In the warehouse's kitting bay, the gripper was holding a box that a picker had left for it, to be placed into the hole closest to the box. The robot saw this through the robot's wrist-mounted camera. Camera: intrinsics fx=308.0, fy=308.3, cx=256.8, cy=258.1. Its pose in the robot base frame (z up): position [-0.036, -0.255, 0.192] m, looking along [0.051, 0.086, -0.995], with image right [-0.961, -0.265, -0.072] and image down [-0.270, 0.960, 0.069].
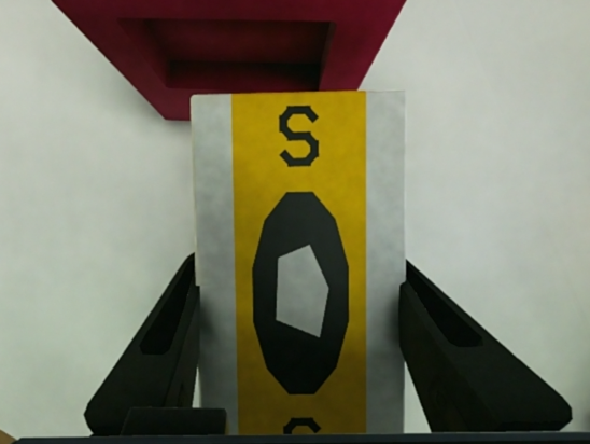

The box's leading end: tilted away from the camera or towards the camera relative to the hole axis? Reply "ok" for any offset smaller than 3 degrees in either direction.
ok
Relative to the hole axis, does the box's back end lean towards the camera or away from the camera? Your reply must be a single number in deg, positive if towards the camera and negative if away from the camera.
1
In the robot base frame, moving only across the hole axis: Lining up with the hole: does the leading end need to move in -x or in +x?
+x
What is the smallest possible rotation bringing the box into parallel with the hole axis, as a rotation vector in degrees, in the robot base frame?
[-1, 0, -5]
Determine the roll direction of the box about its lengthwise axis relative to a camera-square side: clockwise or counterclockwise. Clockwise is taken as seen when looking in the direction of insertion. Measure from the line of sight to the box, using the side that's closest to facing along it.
Clockwise
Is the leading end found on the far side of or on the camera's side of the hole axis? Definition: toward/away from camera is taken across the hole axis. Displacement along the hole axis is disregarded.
Camera's side
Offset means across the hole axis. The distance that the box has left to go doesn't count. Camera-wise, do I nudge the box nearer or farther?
farther
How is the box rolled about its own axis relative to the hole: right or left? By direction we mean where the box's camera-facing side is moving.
Right
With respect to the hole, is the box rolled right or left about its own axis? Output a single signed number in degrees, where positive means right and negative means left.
3
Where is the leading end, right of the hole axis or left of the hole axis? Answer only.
Right
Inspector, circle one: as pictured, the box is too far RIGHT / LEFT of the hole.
Right
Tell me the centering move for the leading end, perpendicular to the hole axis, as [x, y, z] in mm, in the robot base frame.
[23.4, 5.0, -3.5]
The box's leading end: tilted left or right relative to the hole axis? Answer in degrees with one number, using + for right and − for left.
-4
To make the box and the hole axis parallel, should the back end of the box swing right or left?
Left
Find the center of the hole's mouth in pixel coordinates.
(234, 62)
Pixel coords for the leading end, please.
(291, 118)
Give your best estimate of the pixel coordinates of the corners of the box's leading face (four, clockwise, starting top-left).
(189, 93), (408, 87), (362, 136), (212, 139)
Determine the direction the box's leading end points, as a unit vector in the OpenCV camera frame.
[-0.02, -1.00, -0.05]
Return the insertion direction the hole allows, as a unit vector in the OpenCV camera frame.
[0.06, -1.00, -0.07]
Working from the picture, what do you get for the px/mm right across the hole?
2.5
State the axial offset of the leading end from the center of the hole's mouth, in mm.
22.2 mm
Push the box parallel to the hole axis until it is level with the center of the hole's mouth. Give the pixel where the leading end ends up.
(295, 58)
